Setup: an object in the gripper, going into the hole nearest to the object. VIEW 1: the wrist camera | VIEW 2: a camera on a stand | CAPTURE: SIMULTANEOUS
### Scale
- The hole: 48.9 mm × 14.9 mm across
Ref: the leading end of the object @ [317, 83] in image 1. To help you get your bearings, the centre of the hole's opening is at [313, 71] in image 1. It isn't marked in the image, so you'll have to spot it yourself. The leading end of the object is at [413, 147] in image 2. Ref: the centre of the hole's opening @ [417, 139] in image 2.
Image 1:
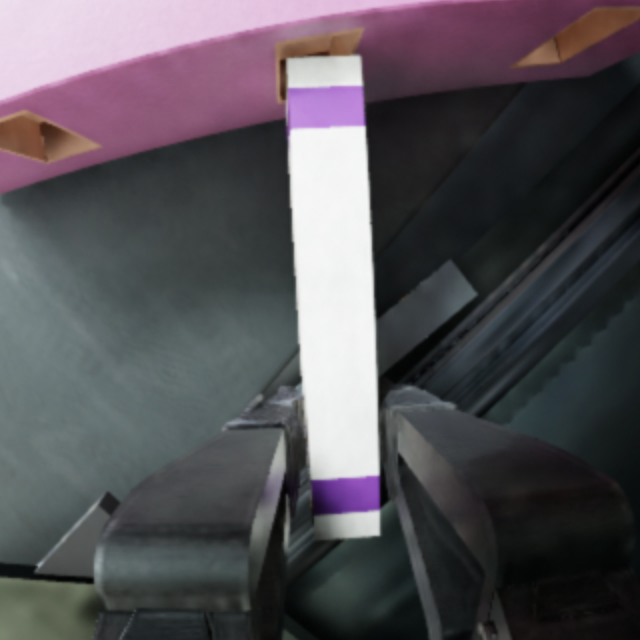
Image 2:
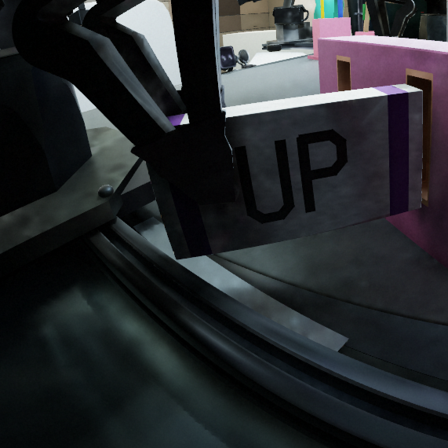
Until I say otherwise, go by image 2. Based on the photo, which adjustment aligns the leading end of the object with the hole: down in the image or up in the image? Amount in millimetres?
Up, 3 mm

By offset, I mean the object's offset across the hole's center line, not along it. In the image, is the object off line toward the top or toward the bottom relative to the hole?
Toward the bottom

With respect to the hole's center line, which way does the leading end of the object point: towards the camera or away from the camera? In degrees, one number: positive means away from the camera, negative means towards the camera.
-8.2

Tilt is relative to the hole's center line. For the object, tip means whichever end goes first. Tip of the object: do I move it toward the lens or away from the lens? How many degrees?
Away from the lens, 8.2°

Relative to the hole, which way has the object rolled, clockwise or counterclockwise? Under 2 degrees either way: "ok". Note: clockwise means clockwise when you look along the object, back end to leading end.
ok

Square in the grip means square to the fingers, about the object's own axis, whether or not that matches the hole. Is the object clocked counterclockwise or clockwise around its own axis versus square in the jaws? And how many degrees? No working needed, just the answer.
Clockwise, 0.1 degrees

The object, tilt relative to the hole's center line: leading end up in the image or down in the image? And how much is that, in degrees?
Down, 2.8 degrees

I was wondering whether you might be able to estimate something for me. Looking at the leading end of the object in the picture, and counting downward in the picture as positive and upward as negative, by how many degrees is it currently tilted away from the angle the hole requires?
+2.8°

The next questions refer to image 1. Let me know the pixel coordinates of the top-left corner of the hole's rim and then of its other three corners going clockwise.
[279, 45], [359, 31], [337, 90], [280, 101]

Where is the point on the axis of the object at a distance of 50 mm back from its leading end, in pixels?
[329, 304]

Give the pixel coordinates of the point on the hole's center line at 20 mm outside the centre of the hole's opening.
[332, 158]

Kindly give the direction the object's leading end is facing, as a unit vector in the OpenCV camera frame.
[-0.06, -0.97, -0.23]

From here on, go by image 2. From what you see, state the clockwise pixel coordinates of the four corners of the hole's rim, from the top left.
[407, 74], [431, 80], [427, 201], [405, 187]

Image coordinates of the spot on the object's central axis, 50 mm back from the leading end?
[286, 171]

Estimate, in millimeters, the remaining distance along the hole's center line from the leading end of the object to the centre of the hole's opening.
2 mm

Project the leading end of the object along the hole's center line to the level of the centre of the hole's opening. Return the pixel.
[418, 146]

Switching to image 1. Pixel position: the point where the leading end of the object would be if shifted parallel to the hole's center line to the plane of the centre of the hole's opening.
[315, 74]

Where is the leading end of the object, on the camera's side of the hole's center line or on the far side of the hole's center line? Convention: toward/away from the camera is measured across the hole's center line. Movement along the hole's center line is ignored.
Far side

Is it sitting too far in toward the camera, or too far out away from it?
Too far out away from it
